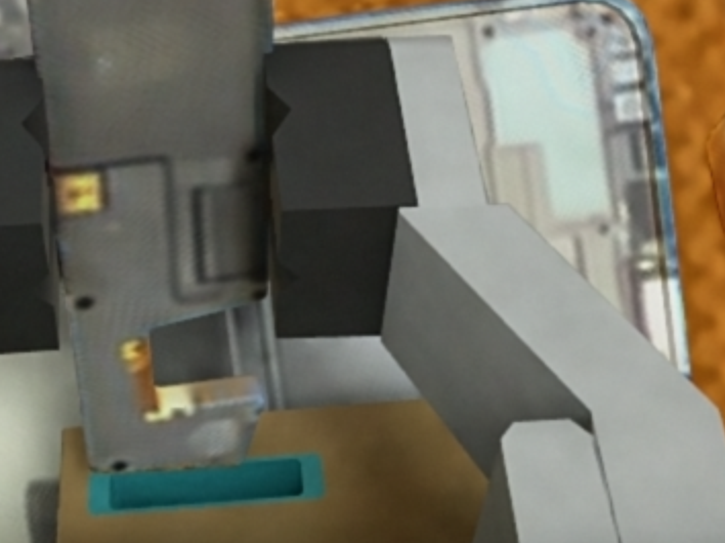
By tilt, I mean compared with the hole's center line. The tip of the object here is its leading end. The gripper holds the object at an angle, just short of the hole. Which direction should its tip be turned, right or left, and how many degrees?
Right, 5 degrees
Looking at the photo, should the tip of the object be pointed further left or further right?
It should be pointed further right.
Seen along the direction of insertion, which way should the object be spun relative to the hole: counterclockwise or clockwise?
It should be spun clockwise.
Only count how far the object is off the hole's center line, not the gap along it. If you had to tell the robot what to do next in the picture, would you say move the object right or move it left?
I'd say move it right.
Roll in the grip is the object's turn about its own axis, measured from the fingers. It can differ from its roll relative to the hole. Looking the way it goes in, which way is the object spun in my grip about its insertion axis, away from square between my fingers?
Counterclockwise
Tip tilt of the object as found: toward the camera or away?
As found, the tip is tilted 6° away from the camera.
